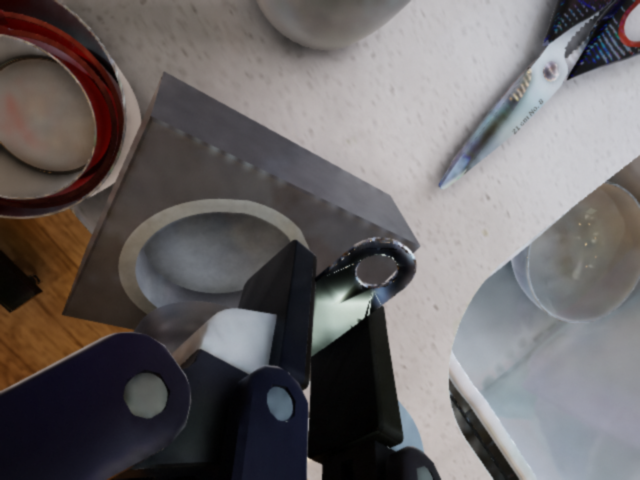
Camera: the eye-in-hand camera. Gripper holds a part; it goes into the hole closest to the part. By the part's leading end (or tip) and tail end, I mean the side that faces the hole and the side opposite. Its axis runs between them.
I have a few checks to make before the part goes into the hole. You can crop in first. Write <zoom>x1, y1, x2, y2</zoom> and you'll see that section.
<zoom>80, 140, 360, 420</zoom>
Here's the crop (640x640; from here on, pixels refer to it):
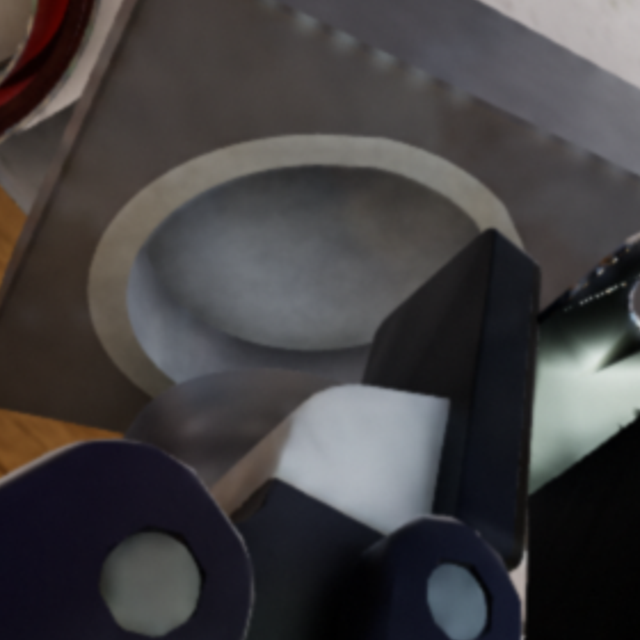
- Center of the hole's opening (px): (323, 307)
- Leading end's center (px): (292, 477)
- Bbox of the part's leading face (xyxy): [130, 363, 450, 569]
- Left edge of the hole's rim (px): (127, 311)
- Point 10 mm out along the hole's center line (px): (324, 355)
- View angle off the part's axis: 54°
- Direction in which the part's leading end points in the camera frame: [0.02, -0.59, 0.81]
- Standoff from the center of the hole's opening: 12.7 mm
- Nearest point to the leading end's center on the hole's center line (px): (324, 369)
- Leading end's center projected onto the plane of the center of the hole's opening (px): (293, 414)

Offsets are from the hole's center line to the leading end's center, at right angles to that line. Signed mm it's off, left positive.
4.8 mm

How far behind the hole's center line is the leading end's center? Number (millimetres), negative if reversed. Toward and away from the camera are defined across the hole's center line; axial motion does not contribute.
25.7

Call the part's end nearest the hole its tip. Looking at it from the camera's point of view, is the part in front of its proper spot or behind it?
behind

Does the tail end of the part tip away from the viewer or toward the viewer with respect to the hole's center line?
Toward

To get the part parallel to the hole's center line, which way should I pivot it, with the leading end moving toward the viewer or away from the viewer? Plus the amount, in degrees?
Toward, 3°

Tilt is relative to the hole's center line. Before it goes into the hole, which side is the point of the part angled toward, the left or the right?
It's angled toward the right.

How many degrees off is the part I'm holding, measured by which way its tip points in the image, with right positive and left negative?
14°
